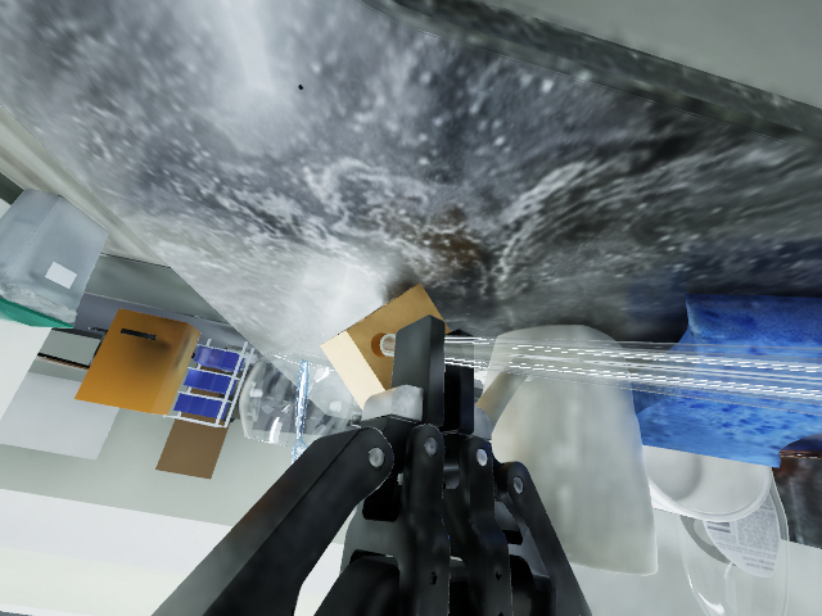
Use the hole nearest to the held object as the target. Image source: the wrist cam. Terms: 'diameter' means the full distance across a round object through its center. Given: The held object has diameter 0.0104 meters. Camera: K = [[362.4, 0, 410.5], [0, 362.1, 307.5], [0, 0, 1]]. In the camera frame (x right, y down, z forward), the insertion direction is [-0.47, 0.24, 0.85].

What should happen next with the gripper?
Tilt the held object's back end 12° toward the top of the picture and 2° to the near side, pivoting on its leading end. Shift the held object 1 mm toward the top of the picture and 2 mm to the near side. Then slide it straight in.
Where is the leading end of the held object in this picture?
[389, 344]
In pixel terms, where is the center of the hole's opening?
[382, 345]
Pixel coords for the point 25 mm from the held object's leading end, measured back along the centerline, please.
[421, 347]
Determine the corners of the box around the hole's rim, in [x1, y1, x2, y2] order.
[370, 332, 393, 357]
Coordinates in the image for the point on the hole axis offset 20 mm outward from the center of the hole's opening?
[402, 337]
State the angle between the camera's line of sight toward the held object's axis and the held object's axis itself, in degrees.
31
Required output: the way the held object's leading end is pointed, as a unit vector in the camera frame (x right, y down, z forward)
[-0.56, 0.04, 0.82]
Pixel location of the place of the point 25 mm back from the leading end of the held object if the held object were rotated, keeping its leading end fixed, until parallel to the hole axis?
[415, 335]
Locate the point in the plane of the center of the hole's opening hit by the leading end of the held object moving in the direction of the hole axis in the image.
[387, 345]
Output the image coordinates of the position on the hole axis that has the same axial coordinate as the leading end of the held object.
[384, 344]
